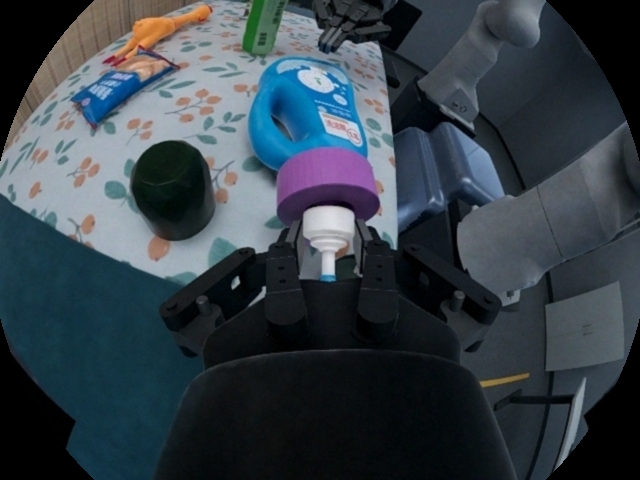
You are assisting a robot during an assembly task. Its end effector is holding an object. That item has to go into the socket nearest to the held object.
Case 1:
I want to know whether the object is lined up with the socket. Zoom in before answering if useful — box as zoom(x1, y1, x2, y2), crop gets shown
zoom(270, 170, 400, 300)
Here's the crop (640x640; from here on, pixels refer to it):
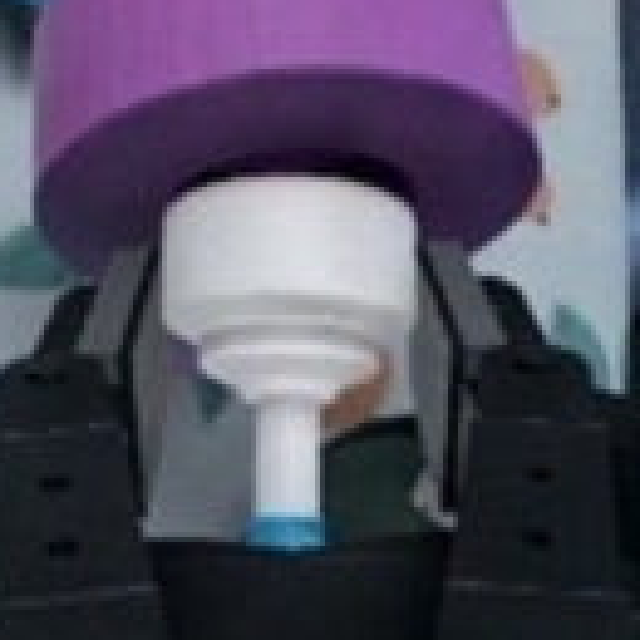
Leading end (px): (289, 220)
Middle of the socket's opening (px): (289, 213)
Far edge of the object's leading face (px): (295, 258)
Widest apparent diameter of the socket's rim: 258 px
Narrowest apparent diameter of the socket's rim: 116 px
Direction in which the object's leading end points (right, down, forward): [0.02, -0.97, 0.23]
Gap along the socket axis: 2.9 mm
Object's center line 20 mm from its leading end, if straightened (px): (303, 354)
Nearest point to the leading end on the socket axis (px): (291, 231)
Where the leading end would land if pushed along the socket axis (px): (287, 202)

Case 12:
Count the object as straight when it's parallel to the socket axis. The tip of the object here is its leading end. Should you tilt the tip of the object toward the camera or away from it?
away

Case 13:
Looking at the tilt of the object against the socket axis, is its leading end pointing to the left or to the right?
Right

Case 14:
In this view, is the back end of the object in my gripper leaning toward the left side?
Yes

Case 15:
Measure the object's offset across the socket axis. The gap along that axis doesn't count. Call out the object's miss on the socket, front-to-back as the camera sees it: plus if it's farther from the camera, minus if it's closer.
-3.4 mm
